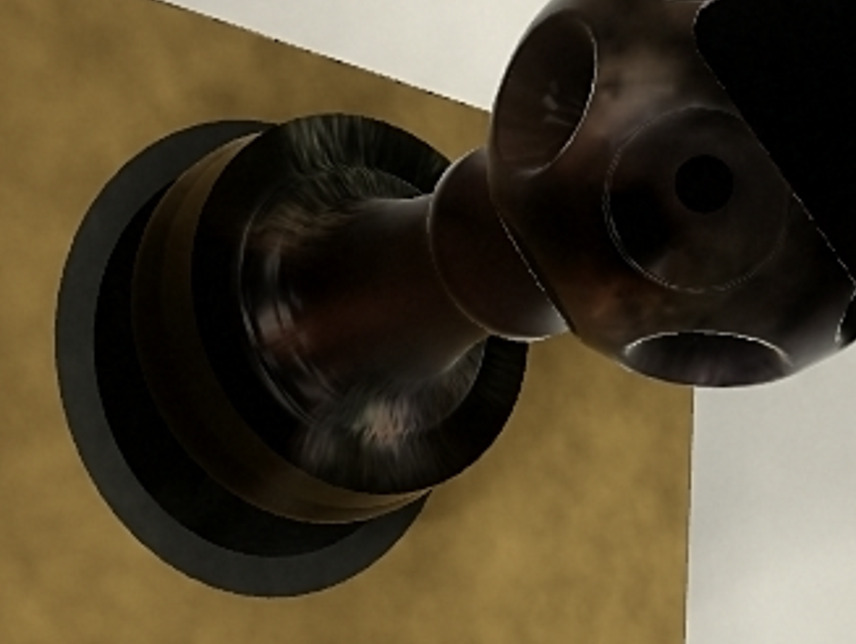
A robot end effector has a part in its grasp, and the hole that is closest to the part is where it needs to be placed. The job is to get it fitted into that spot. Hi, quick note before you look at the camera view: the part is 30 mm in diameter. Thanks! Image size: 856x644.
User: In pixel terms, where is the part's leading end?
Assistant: (309, 330)
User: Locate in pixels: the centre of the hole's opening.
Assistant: (272, 357)
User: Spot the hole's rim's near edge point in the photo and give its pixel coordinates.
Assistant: (99, 395)
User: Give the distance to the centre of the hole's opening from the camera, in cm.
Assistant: 14.8 cm
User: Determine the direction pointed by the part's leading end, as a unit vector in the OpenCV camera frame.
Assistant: [-0.57, 0.19, 0.80]
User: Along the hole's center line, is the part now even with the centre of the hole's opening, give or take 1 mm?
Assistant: No
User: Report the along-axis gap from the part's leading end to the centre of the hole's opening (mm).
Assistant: 6.2
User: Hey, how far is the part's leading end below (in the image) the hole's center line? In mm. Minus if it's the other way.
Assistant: -1.4
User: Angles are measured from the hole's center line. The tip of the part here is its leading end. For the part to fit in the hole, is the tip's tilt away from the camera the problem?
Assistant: Yes
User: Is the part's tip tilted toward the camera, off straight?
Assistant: No.
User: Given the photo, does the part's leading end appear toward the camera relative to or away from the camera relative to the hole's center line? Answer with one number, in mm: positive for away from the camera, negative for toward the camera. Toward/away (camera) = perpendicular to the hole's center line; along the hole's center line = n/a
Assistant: -0.5
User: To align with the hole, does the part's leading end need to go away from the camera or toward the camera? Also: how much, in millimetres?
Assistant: 0.5 mm away
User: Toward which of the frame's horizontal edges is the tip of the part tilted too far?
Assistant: Toward the bottom edge
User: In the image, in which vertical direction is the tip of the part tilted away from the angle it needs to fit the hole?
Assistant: Down
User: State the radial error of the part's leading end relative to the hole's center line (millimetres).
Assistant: 1.5
